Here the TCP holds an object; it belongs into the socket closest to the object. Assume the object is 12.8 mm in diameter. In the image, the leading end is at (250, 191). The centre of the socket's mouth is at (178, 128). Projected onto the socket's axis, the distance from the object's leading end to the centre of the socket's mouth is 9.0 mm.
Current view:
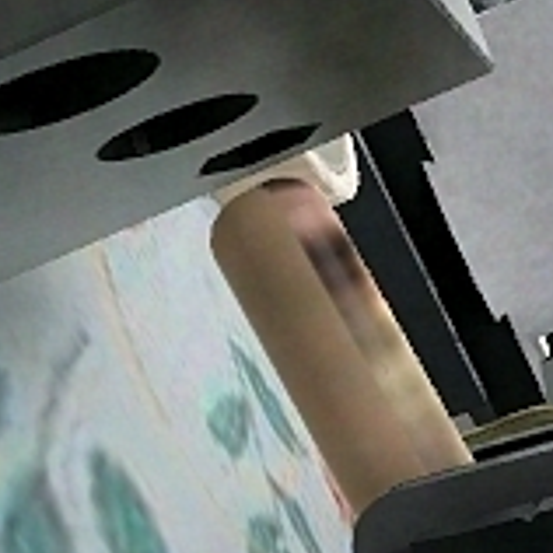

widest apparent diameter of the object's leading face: 104 px
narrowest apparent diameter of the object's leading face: 20 px
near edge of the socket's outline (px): (169, 110)
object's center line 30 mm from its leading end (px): (397, 456)
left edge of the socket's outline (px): (96, 158)
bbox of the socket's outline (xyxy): [95, 93, 258, 161]
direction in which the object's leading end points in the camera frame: [-0.49, -0.86, 0.12]
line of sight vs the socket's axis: 78 deg
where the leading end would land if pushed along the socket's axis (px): (218, 109)
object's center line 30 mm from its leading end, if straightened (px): (360, 474)
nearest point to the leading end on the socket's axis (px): (209, 209)

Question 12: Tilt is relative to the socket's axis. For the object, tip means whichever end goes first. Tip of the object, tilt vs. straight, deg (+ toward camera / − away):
-2°

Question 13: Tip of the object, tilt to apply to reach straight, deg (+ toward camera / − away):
2°

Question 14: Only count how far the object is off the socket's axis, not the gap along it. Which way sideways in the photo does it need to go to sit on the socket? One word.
left

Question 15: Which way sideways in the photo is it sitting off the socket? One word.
right

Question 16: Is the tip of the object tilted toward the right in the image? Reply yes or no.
no

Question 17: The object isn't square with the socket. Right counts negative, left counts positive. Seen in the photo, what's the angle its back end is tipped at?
-7°

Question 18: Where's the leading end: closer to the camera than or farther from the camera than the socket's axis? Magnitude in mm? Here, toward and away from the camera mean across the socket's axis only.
closer, 1.6 mm
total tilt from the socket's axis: 8 deg
